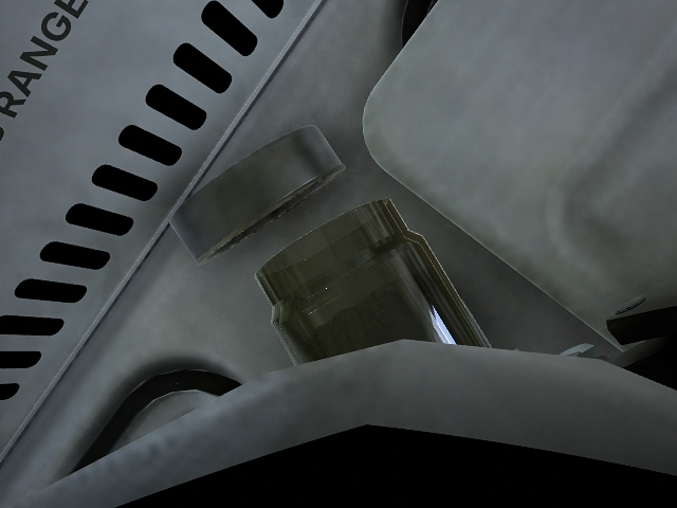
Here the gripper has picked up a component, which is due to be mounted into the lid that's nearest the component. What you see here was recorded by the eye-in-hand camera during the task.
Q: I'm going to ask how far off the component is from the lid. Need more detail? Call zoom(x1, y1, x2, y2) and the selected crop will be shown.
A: zoom(110, 80, 450, 420)
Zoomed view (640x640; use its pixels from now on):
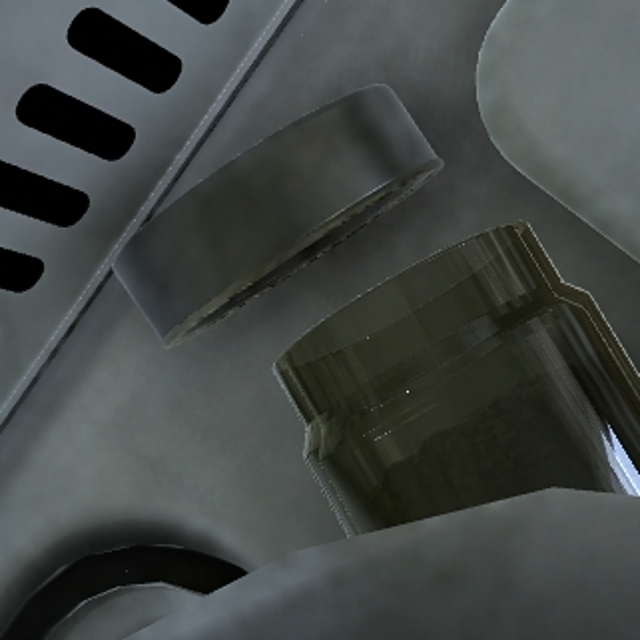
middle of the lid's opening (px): (304, 256)
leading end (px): (400, 296)
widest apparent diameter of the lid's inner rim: 300 px
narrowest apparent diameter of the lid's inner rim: 17 px
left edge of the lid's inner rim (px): (179, 341)
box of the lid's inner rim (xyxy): [178, 172, 427, 340]
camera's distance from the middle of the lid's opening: 16.4 cm
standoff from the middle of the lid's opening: 11.9 mm
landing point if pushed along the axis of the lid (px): (351, 225)
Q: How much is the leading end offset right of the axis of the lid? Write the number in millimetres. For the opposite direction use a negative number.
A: 7.8
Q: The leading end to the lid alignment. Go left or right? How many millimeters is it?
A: 7.8 mm left
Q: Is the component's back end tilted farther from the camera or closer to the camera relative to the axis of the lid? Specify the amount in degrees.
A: 9° closer
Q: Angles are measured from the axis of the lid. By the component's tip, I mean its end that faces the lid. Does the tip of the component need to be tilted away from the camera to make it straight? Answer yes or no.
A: no
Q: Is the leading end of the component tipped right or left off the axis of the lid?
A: right
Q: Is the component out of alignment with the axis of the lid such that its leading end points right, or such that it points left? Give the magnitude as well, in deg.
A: 4° right
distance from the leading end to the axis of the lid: 7.8 mm
